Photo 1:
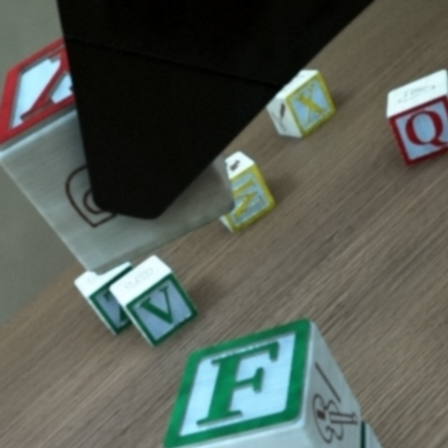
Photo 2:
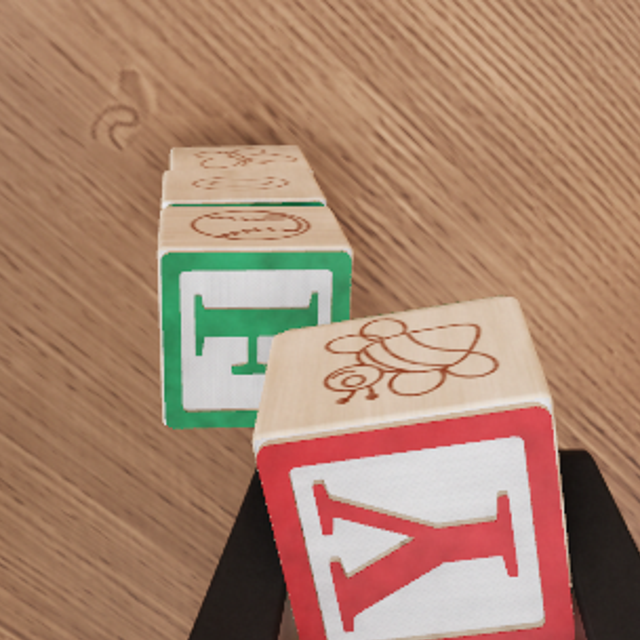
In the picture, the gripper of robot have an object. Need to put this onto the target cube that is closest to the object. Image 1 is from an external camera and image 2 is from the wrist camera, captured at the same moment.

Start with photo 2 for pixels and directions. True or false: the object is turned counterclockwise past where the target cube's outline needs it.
True
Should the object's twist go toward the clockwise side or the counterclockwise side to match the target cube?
clockwise
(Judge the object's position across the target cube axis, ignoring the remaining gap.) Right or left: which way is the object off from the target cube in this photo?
It's off to the right.
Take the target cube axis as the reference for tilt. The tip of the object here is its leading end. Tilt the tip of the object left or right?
Left
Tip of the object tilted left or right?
Right
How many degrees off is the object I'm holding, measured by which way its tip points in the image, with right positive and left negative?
10°
